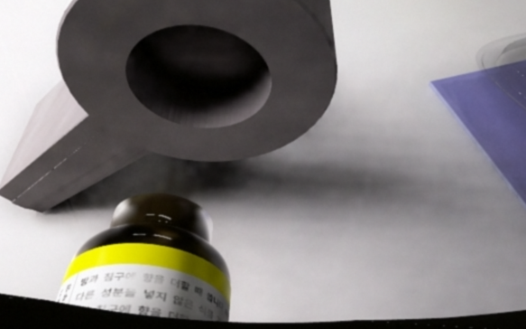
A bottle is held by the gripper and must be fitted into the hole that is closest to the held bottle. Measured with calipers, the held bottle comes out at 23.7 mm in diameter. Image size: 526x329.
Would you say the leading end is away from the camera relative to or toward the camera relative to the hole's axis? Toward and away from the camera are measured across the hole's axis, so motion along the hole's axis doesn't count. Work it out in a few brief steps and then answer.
Leading end at (163, 223), hole at (199, 81)
Gap along the axis ≈ 25.0 mm
Pushed straight in, it lands at (184, 108)
Its miss has a component of 28.9 px away from the camera
Scale that way ≈ 3.52 px/mm
Offset = 28.9 / 3.52 = 8.2 mm
=> Away
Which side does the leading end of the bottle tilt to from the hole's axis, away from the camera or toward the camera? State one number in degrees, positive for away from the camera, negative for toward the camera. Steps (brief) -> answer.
Leading end at (163, 223)
10 mm back along its center line: (151, 281)
If it were straight, that would be at (152, 283)
The difference has a component of 2.1 px toward the camera
At about 2.7 px/mm, that's 2.1 / 2.7 = 0.8 mm
Its tail end leans asin(0.8 / 10) = 5° that way, so its leading end points away from the camera
=> 5
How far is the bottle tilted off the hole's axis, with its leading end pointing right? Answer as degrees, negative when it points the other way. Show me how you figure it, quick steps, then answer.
Leading end at (163, 223)
10 mm back along its center line: (151, 281)
If it were straight, that would be at (152, 283)
The difference has a component of 1.7 px left
At about 6.87 px/mm, that's 1.7 / 6.87 = 0.2 mm
Its tail end leans asin(0.2 / 10) = 1° that way, so its leading end points right
=> 1
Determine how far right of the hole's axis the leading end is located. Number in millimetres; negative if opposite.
-1.9
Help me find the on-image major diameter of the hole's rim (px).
147 px
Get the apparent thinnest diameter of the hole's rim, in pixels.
101 px
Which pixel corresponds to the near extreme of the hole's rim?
(209, 26)
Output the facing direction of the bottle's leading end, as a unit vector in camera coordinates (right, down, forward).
[0.01, -0.67, 0.74]
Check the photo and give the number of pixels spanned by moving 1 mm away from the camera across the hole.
3.7
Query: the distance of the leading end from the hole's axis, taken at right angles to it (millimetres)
8.4 mm
